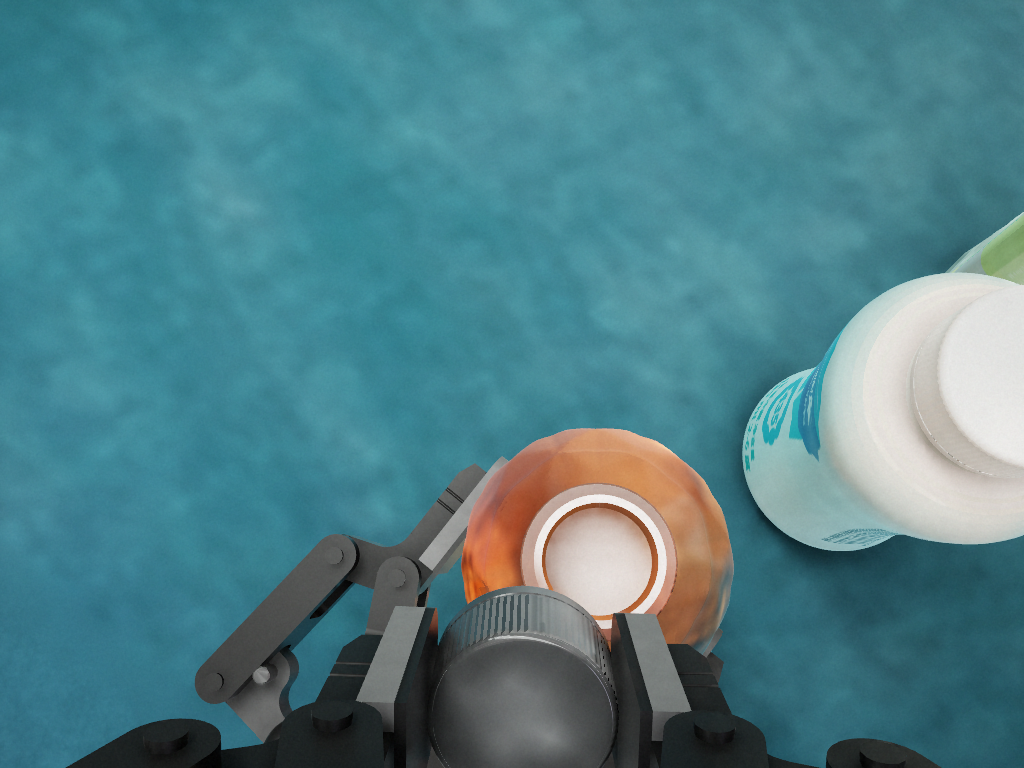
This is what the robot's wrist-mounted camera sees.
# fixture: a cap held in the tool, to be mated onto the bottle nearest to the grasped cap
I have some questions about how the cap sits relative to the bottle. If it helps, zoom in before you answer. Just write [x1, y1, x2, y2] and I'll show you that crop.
[360, 338, 790, 768]
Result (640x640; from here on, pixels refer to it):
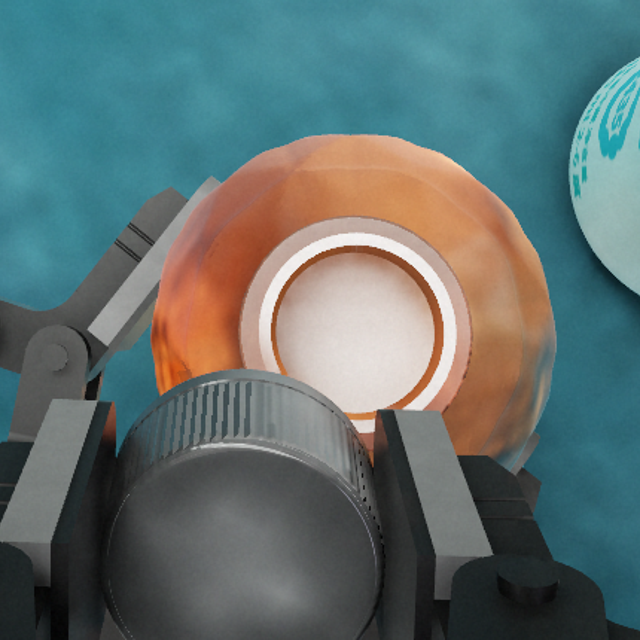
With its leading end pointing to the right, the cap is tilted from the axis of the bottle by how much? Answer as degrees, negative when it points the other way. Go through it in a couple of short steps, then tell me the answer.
Leading end at (243, 490)
10 mm back along its center line: (242, 536)
If it were straight, that would be at (238, 500)
The difference has a component of 3.9 px to the right
At about 9.32 px/mm, that's 3.9 / 9.32 = 0.4 mm
Its back end leans asin(0.4 / 10) = 2° that way, so its leading end points to the left
Answer: -2
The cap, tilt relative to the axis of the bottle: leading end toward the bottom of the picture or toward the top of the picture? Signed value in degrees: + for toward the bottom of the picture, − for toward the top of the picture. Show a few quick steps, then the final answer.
Leading end at (243, 490)
10 mm back along its center line: (242, 536)
If it were straight, that would be at (238, 500)
The difference has a component of 37.1 px toward the bottom of the picture
At about 9.71 px/mm, that's 37.1 / 9.71 = 3.8 mm
Its back end leans asin(3.8 / 10) = 22° that way, so its leading end points toward the top of the picture
Answer: -22
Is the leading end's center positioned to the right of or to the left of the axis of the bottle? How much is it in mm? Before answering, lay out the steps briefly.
Leading end at (243, 490), bottle at (357, 331)
Gap along the axis ≈ 17.0 mm
Pushed straight on, it lands at (251, 476)
Its miss has a component of 107.3 px to the left
Scale that way ≈ 7.92 px/mm
Offset = 107.3 / 7.92 = 13.5 mm
Answer: left, 13.5 mm
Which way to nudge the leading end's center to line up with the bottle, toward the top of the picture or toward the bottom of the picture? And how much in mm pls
up, 17.8 mm
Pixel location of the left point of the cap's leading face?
(112, 492)
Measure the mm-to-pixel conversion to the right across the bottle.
7.9
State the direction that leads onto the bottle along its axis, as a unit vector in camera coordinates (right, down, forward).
[0.07, 0.18, 0.98]
